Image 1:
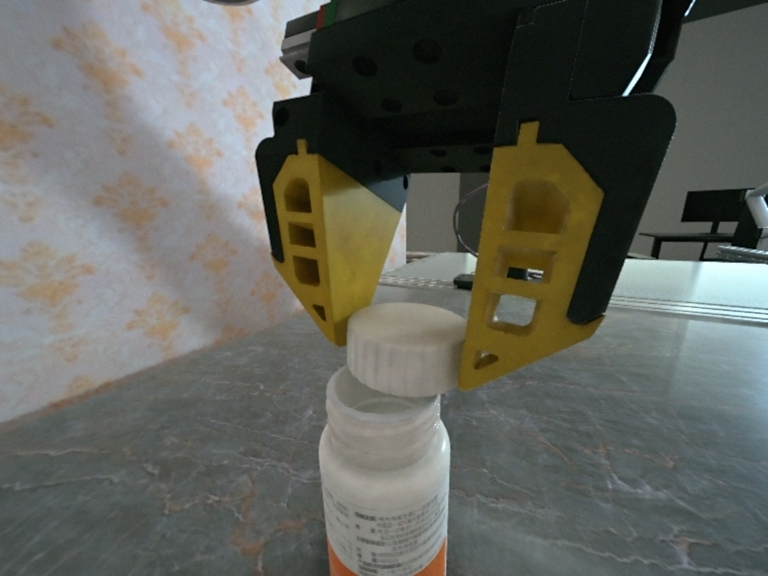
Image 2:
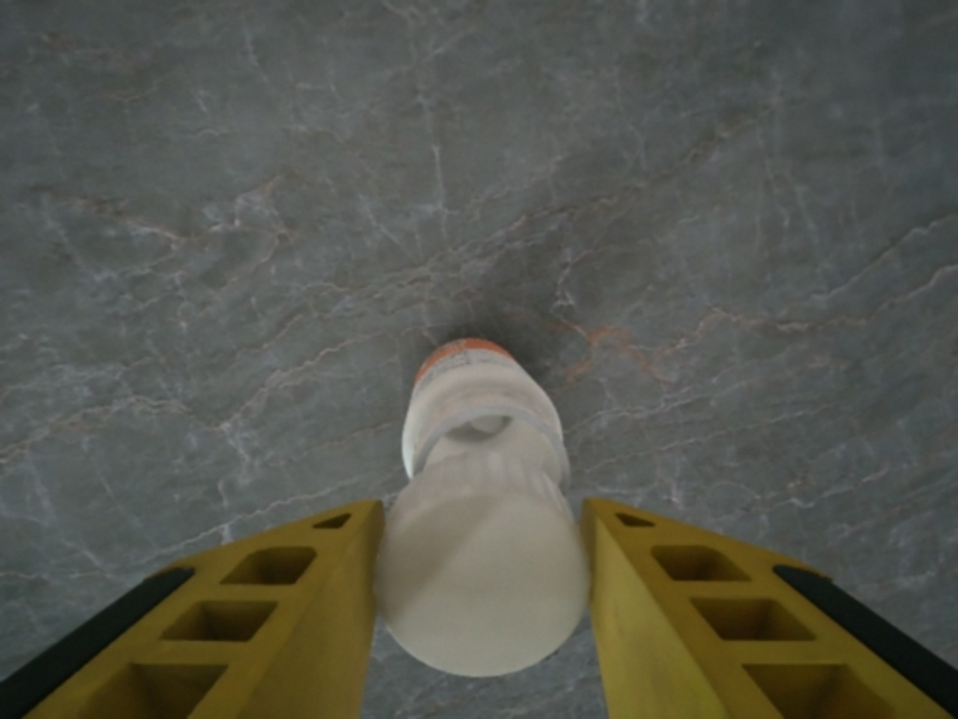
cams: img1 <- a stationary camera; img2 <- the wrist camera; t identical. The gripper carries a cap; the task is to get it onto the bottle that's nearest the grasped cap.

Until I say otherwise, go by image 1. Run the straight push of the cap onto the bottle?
No. Tilt the cap's tail end 3 deg to the left, pivoting on its leading end. Shift the cap 8.2 mm to the left and 9.3 mm nearer to the camera. Then guide it straight on.
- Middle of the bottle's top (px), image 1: (382, 381)
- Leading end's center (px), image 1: (406, 359)
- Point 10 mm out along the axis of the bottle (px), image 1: (381, 352)
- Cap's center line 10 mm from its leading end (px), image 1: (408, 333)
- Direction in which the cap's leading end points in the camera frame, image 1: [-0.03, 0.97, 0.26]
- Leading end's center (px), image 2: (480, 539)
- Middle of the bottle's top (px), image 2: (493, 482)
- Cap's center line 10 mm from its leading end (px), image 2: (482, 569)
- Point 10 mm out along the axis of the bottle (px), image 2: (498, 505)
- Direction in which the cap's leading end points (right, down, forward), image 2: [-0.02, -0.19, 0.98]
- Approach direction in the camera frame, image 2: [-0.08, -0.18, 0.98]
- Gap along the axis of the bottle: 2.7 mm
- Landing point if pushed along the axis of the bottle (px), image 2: (479, 532)
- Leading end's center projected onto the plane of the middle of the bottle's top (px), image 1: (406, 366)
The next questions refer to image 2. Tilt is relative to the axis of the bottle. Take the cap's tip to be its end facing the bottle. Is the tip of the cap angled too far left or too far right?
Too far right
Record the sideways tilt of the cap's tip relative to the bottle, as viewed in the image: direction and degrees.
Right, 3°
